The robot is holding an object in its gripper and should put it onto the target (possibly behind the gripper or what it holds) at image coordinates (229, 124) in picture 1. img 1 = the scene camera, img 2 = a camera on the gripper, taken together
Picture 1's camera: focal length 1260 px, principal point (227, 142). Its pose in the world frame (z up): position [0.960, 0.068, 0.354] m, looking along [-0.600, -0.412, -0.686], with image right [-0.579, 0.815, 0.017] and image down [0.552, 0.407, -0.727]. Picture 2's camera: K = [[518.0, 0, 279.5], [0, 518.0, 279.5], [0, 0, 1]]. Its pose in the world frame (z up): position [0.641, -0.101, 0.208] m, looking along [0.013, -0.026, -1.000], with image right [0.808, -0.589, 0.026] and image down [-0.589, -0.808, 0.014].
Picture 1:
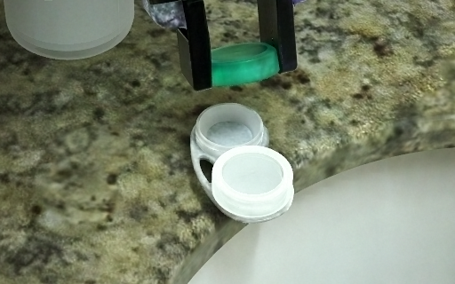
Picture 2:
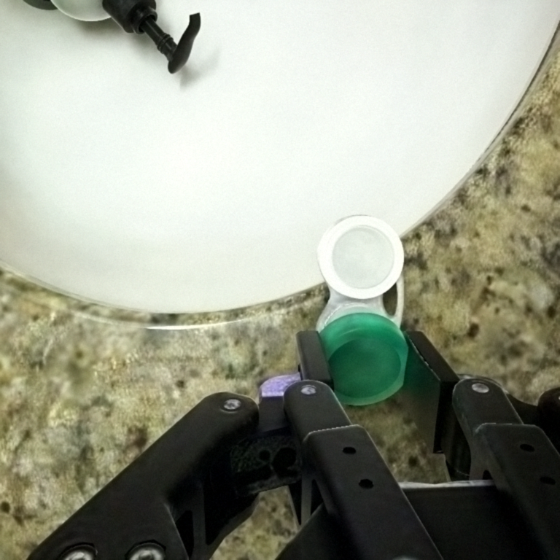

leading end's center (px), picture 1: (240, 74)
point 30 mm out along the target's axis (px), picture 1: (230, 66)
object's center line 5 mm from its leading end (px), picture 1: (238, 62)
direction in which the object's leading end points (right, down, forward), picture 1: [0.15, 0.94, 0.30]
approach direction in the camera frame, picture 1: [-0.02, 0.73, 0.69]
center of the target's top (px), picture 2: (358, 339)
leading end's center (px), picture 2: (358, 351)
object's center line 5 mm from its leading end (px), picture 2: (361, 361)
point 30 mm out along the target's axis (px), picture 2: (375, 351)
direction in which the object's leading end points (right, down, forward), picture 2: [-0.04, -0.47, 0.88]
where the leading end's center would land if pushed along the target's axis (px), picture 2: (347, 341)
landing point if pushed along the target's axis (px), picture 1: (239, 120)

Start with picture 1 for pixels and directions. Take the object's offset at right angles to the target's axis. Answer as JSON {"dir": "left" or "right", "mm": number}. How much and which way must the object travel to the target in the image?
{"dir": "left", "mm": 4}

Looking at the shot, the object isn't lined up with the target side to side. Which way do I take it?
Left

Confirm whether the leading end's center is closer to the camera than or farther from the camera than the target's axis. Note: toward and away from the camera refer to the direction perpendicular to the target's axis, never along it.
farther

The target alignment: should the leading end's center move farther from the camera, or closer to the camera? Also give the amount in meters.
0.002 m closer

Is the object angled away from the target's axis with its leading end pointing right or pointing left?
right

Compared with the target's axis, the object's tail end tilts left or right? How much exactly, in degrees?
10° left

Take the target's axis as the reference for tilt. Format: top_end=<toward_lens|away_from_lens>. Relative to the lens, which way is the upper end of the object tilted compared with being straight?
top_end=away_from_lens

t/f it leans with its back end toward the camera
false

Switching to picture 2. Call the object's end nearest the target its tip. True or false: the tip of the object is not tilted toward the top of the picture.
False

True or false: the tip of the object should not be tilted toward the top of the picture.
True
